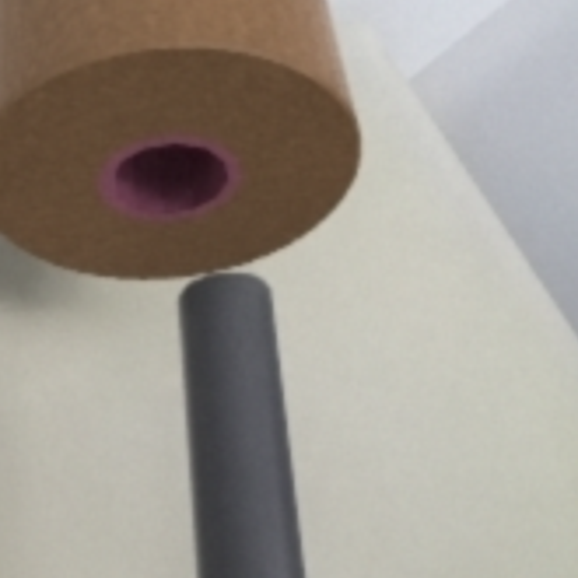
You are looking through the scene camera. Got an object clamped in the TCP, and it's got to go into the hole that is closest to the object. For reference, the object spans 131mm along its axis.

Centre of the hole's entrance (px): [170, 180]
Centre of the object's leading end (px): [223, 285]
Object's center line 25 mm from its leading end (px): [244, 507]
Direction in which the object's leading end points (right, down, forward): [-0.09, -0.86, 0.50]
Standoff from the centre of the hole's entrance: 19.8 mm
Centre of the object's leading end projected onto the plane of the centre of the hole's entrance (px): [206, 151]
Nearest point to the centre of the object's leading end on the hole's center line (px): [183, 312]
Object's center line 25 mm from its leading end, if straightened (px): [251, 498]

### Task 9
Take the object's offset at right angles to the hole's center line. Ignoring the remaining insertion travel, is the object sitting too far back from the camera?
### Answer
No.

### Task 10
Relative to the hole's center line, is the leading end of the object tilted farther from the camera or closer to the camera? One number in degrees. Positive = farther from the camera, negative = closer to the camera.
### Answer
-7

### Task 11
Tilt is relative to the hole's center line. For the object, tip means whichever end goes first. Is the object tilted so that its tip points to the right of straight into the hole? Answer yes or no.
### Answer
yes
